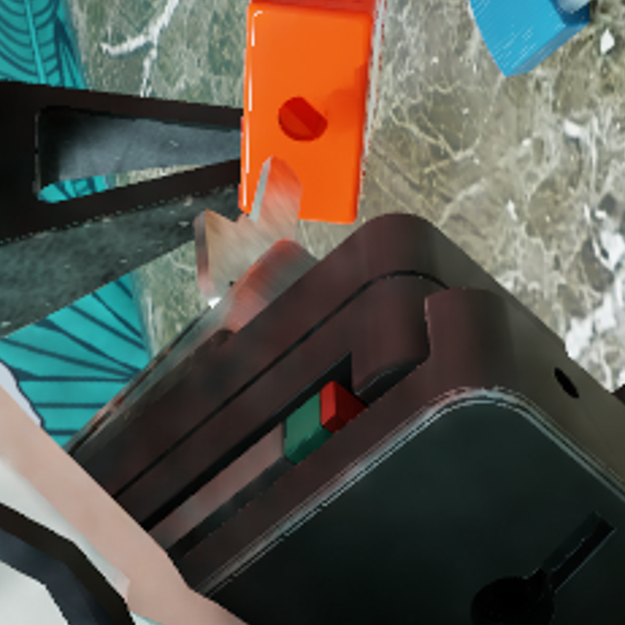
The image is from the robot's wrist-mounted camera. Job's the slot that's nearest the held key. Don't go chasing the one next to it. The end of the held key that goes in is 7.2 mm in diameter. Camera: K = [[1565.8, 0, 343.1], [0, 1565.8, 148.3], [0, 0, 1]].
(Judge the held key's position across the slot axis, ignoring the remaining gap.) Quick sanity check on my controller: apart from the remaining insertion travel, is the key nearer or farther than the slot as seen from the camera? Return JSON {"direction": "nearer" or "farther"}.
{"direction": "farther"}
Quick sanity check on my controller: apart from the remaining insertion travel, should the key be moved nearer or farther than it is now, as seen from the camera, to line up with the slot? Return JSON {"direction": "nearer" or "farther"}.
{"direction": "nearer"}
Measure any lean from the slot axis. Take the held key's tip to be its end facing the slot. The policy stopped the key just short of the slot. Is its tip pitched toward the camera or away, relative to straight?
Its tip is pitched away from the camera.
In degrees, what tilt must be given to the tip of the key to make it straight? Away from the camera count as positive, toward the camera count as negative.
-8°
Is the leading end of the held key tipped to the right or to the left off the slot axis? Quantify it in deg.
left, 1°
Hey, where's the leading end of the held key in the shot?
(284, 168)
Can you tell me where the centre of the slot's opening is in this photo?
(303, 119)
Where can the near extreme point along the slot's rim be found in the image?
(309, 96)
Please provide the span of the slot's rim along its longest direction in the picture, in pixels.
52 px
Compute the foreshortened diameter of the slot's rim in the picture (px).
45 px
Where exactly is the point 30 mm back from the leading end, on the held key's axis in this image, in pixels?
(266, 248)
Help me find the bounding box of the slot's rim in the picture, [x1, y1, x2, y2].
[277, 96, 328, 141]
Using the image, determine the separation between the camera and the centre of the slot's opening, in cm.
25.4 cm
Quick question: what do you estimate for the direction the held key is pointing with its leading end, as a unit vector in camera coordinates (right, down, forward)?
[0.05, -0.36, 0.93]
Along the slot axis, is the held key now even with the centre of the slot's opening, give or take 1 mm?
no
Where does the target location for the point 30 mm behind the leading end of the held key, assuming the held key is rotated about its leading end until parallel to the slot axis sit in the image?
(256, 272)
